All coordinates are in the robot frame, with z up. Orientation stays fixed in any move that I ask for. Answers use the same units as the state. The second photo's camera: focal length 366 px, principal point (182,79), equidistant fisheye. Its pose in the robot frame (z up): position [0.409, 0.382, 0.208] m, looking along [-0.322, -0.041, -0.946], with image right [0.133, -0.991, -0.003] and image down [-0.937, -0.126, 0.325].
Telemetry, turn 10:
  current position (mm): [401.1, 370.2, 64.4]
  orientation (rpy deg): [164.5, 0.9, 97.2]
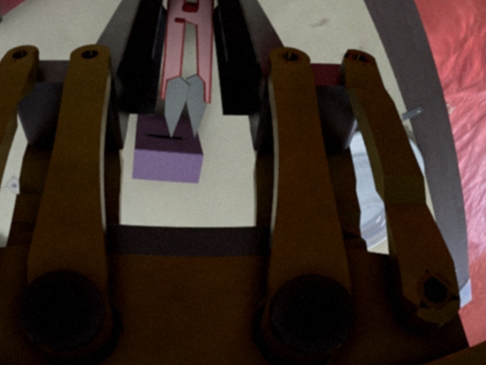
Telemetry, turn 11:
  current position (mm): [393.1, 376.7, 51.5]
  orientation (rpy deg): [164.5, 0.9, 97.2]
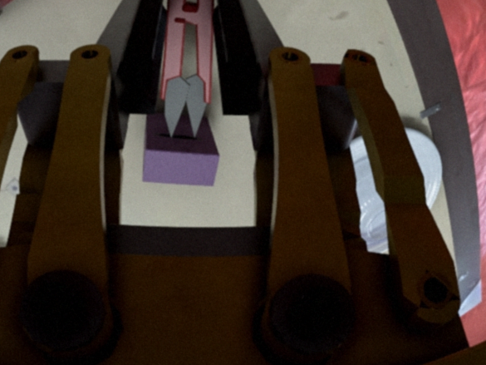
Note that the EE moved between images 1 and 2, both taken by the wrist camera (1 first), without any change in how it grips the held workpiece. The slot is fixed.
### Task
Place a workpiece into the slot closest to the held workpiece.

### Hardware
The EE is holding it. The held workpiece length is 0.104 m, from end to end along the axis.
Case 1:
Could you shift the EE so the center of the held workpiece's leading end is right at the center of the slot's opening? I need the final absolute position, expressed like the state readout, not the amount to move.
[388.6, 378.7, 42.3]
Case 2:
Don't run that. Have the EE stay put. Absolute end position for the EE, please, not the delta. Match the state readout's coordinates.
[393.1, 376.7, 51.5]
